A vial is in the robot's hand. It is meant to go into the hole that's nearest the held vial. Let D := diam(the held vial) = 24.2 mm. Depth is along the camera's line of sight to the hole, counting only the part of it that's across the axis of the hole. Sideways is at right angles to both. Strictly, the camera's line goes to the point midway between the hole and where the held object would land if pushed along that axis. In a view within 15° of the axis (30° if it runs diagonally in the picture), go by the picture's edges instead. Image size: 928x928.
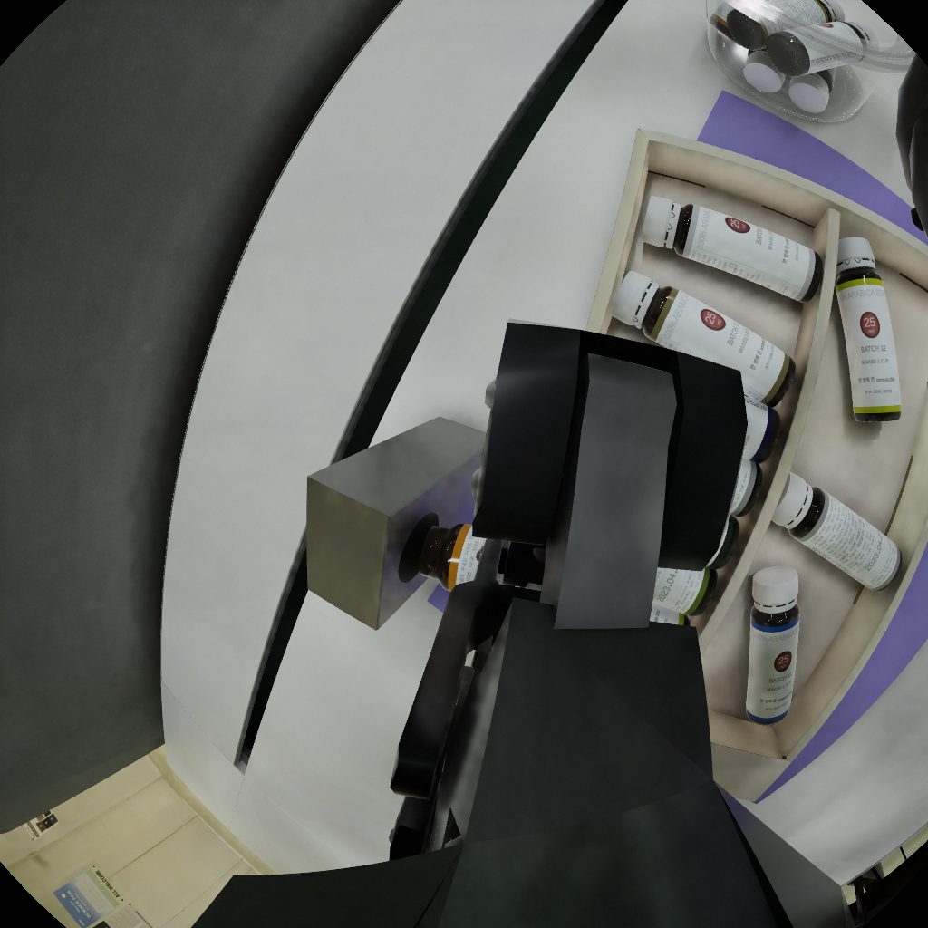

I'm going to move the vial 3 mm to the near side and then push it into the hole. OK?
Not yet. Tilt the vial's back end 11° toward the bottom of the picture and 3° to the near side, pivoting on its leading end. Then make that move, and guide it straight in.
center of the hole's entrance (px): [419, 547]
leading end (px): [429, 550]
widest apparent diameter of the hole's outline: 77 px
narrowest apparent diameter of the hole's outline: 26 px
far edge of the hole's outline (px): [430, 552]
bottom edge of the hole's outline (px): [403, 582]
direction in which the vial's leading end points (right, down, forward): [-0.96, -0.17, 0.22]
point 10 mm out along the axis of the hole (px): [444, 559]
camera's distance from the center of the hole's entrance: 14.8 cm
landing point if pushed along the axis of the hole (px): [422, 547]
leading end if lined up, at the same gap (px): [426, 551]
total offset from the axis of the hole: 3 mm
